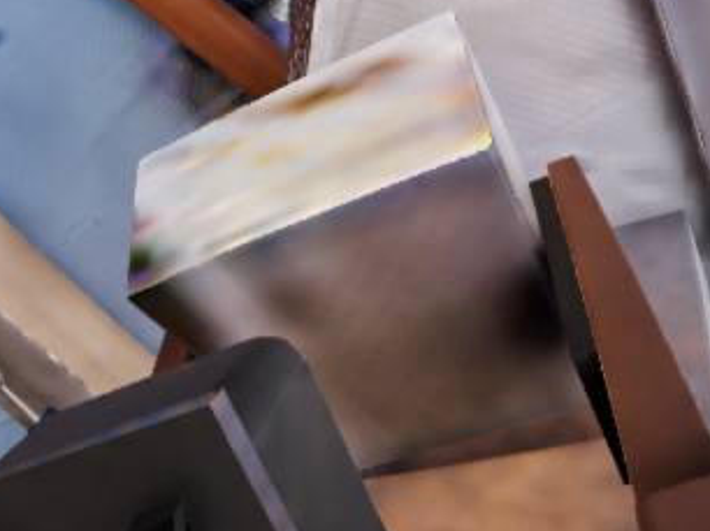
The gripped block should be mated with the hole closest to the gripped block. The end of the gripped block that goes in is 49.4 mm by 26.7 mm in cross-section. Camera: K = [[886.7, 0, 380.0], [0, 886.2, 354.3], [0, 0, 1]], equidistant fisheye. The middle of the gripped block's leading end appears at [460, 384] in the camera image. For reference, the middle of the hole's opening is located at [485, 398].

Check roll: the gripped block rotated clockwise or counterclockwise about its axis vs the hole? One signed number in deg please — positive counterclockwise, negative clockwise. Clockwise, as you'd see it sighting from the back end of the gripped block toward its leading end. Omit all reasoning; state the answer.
9

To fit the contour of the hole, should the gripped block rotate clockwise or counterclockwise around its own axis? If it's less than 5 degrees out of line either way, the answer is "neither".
clockwise
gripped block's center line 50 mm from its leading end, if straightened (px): [333, 161]
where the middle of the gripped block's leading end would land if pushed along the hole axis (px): [469, 400]
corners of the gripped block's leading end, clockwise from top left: [335, 364], [570, 284], [605, 405], [347, 484]
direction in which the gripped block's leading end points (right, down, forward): [0.40, 0.47, 0.79]
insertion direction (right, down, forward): [0.44, 0.70, 0.57]

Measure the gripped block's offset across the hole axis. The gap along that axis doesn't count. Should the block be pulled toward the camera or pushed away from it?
pulled
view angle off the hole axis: 49 degrees

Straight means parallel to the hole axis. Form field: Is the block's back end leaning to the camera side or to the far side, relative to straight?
The back end leans 18° to the camera side.

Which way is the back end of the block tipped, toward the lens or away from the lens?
Toward the lens
